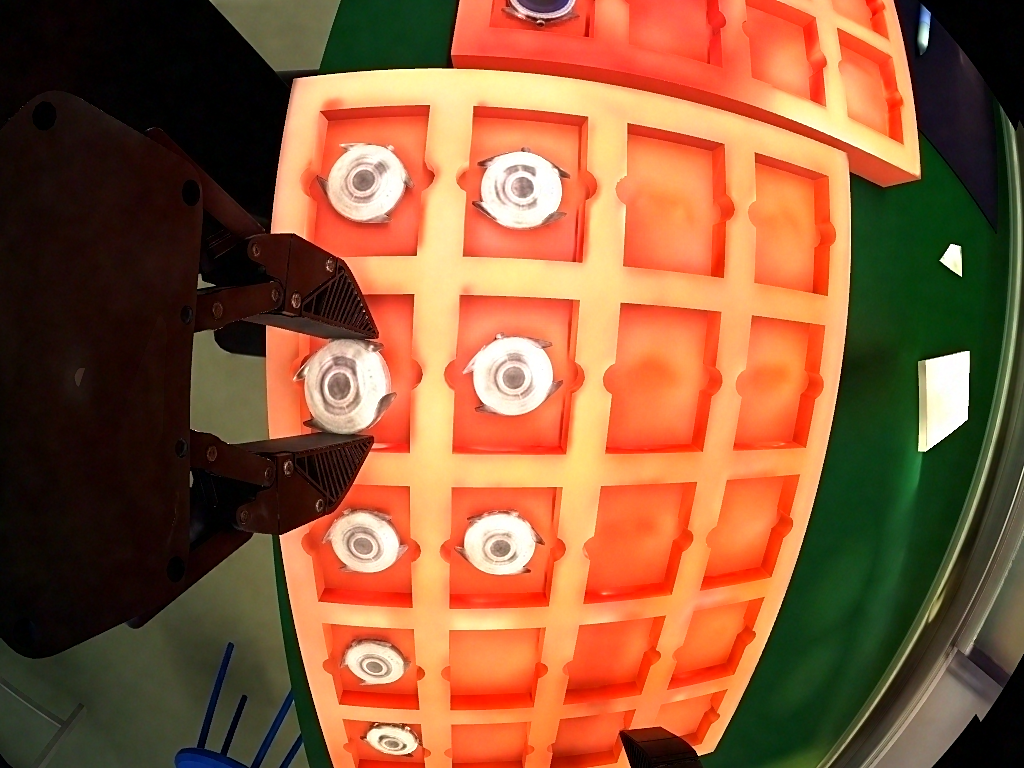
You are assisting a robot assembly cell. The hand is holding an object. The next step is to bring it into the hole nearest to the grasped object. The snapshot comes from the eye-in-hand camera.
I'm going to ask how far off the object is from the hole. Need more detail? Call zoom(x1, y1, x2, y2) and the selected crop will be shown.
zoom(180, 190, 490, 500)
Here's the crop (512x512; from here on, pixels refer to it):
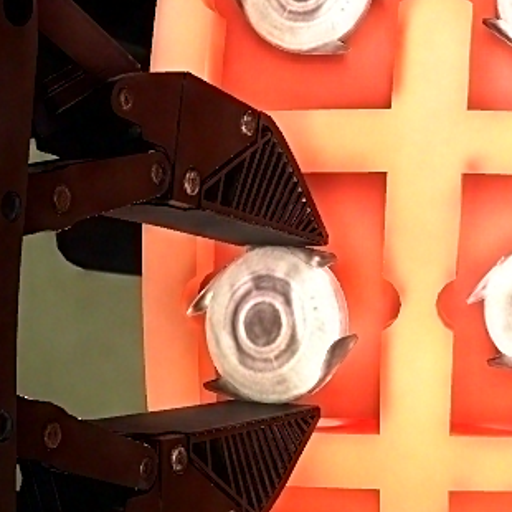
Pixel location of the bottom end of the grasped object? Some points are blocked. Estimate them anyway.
(281, 324)
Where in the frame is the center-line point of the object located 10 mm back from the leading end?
(263, 324)
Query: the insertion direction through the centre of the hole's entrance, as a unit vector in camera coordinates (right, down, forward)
[-0.08, -0.18, 0.98]
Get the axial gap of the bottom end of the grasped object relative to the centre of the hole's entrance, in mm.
27.9 mm
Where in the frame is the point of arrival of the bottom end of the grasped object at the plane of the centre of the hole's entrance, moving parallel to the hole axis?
(305, 307)
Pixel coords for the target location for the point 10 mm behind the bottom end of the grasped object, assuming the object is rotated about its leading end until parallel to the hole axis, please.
(271, 332)
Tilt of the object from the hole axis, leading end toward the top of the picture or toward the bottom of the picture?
Down
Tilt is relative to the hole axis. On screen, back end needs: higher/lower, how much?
Lower, 12°
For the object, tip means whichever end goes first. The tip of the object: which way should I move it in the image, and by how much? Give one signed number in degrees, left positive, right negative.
14°
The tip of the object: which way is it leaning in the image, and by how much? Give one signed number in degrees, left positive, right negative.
-14°
